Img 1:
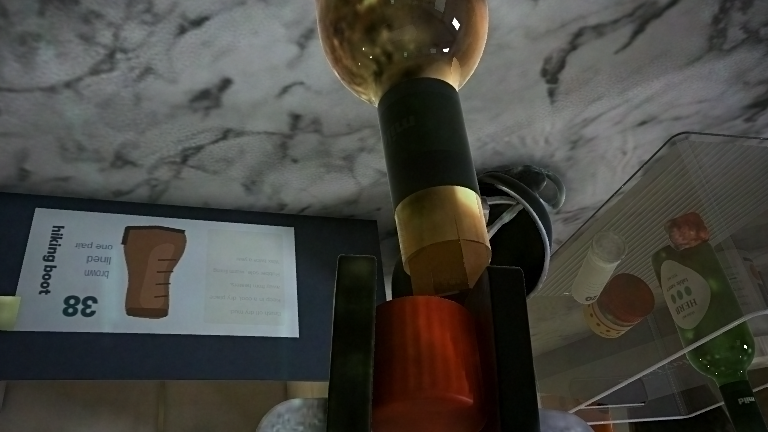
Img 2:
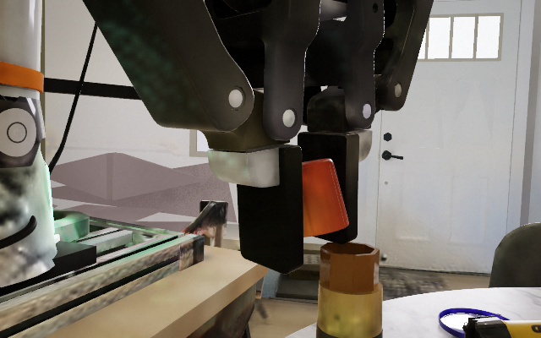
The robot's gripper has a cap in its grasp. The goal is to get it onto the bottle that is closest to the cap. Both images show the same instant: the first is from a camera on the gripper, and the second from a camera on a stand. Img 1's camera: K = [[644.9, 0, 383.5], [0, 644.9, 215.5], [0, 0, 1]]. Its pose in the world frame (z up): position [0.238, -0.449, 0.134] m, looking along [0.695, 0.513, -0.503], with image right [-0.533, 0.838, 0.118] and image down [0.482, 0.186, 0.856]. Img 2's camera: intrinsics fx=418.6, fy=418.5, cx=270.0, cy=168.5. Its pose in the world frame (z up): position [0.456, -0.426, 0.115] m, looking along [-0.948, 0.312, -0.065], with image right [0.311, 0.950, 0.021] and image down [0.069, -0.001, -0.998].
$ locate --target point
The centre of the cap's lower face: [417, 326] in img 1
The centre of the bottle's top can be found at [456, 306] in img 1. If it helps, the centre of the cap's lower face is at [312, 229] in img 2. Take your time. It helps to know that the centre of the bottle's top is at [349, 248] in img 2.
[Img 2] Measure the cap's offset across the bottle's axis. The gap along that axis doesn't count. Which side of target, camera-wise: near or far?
Near.
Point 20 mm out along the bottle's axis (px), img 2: [351, 186]
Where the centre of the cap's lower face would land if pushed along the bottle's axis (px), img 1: [413, 296]

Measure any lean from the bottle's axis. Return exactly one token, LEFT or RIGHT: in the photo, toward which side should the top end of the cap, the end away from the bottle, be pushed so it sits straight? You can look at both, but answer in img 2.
RIGHT
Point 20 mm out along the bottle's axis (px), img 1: [474, 397]
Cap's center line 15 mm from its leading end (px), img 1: [423, 395]
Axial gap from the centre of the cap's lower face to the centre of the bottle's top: 6.4 mm
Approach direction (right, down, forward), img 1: [-0.12, -0.86, 0.50]
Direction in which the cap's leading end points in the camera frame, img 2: [0.17, 0.99, 0.02]
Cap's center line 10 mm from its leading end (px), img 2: [307, 198]
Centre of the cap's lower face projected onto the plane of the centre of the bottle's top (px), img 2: [311, 249]

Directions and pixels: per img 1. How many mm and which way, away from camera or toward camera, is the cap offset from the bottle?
9.3 mm toward the camera.

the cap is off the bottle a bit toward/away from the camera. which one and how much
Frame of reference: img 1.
toward, 9.3 mm

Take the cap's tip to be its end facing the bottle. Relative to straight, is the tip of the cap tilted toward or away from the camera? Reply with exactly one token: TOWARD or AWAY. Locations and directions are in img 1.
AWAY

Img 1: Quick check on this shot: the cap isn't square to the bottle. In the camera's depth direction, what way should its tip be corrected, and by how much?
Toward the camera, 11°
